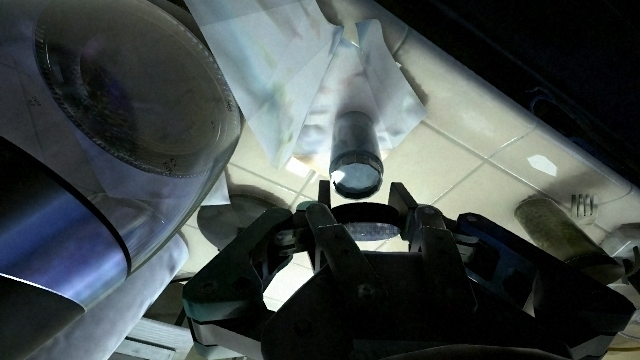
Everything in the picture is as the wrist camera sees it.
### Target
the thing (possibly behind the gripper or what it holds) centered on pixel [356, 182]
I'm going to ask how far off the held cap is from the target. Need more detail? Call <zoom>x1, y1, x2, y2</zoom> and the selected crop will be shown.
<zoom>300, 130, 440, 270</zoom>
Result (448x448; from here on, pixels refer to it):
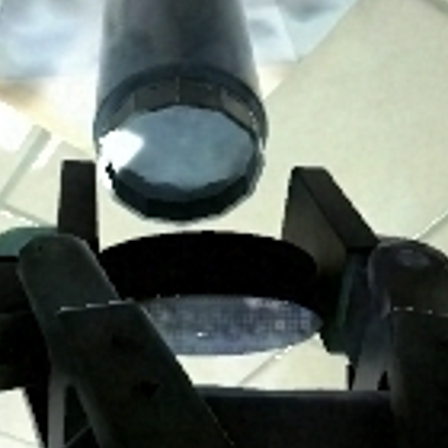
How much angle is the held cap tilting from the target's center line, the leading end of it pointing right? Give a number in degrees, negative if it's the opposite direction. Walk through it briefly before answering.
Leading end at [198, 270]
10 mm back along its center line: [200, 320]
If it were straight, that would be at [201, 310]
The difference has a component of 1.2 px left
At about 5.37 px/mm, that's 1.2 / 5.37 = 0.2 mm
Its tail end leans asin(0.2 / 10) = 1° that way, so its leading end points right
Final answer: +1
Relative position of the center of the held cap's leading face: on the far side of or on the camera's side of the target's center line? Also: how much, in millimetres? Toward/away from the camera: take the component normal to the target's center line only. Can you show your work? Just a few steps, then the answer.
Leading end at [198, 270], target at [181, 167]
Gap along the axis ≈ 35.0 mm
Pushed straight on, it lands at [190, 158]
Its miss has a component of 8.6 px towards the camera
Scale that way ≈ 3.31 px/mm
Offset = 8.6 / 3.31 = 2.6 mm
Final answer: 2.6 mm to the camera's side
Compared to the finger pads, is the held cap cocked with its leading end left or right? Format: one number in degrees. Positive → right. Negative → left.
0
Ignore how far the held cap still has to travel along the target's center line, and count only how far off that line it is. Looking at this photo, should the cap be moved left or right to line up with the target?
It should be moved left.
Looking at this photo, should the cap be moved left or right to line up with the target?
It should be moved left.
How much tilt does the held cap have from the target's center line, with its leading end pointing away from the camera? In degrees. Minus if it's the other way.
-24
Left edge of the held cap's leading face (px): [87, 272]
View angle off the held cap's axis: 72°
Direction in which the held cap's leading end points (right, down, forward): [0.03, -0.90, 0.44]
